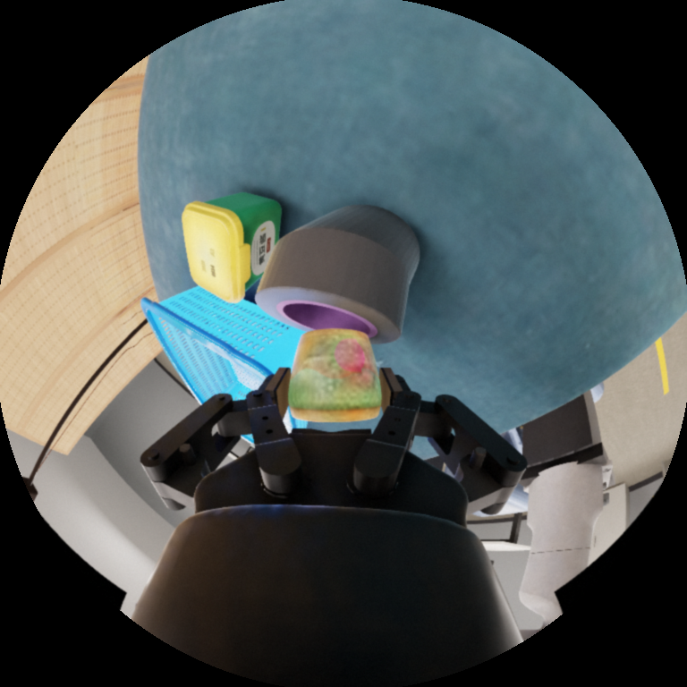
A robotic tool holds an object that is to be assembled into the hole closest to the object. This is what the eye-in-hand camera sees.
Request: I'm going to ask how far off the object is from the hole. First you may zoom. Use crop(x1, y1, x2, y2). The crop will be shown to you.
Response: crop(250, 230, 450, 430)
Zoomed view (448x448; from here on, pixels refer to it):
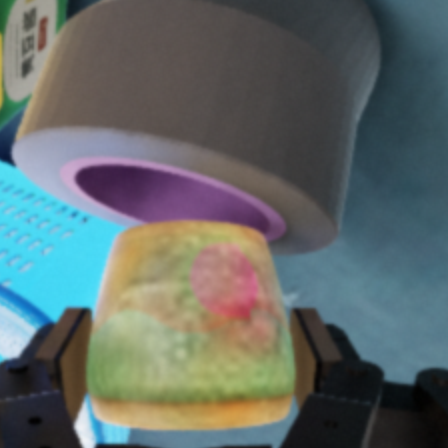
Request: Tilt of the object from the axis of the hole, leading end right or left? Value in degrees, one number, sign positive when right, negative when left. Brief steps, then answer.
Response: Leading end at (189, 237)
50 mm back along its center line: (191, 407)
If it were straight, that would be at (148, 402)
The difference has a component of 42.4 px right
At about 3.47 px/mm, that's 42.4 / 3.47 = 12.2 mm
Its rear end leans asin(12.2 / 50) = 14° that way, so its leading end points left
Answer: -14
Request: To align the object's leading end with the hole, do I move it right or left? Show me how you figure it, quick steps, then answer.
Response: Leading end at (189, 237), hole at (171, 206)
Gap along the axis ≈ 7.4 mm
Pushed straight in, it lands at (195, 214)
Its miss has a component of 25.4 px right
Scale that way ≈ 3.34 px/mm
Offset = 25.4 / 3.34 = 7.6 mm
Answer: Left
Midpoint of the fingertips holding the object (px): (190, 341)
